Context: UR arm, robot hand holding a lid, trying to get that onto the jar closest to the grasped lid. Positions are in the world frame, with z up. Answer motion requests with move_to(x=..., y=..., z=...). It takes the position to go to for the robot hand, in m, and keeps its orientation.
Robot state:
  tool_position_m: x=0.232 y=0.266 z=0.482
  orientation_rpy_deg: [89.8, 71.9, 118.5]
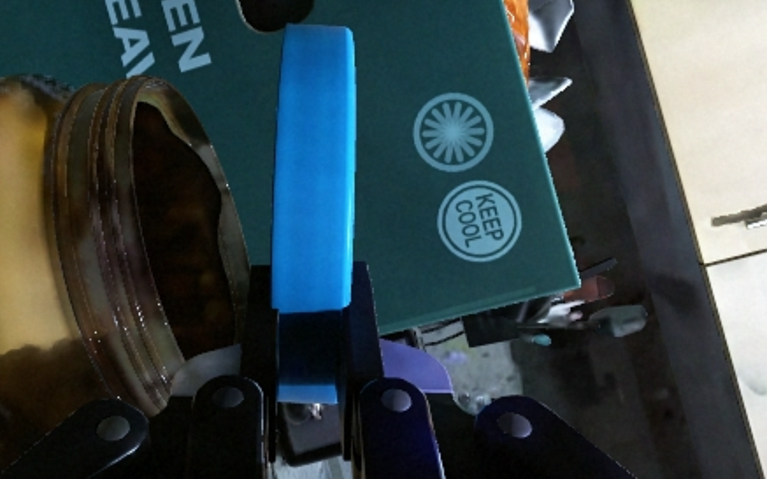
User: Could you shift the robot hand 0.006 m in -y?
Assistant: move_to(x=0.232, y=0.260, z=0.482)
